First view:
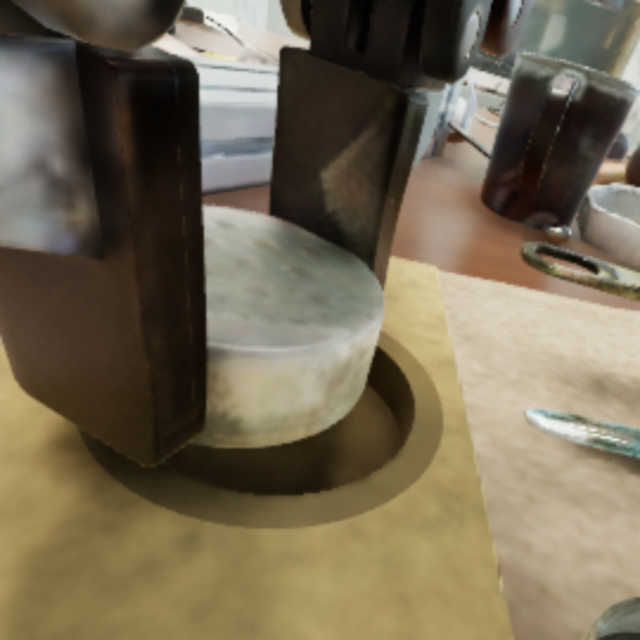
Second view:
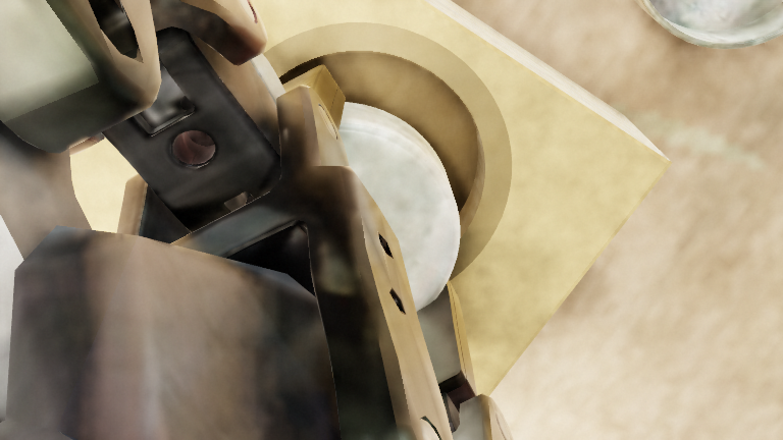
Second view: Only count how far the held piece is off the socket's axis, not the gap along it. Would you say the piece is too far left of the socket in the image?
Yes
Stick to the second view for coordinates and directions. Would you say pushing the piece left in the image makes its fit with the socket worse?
Yes
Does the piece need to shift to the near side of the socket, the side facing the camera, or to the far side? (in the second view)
near
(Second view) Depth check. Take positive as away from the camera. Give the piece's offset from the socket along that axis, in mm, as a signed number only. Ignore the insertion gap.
+5
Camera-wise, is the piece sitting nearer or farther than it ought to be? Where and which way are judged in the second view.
farther
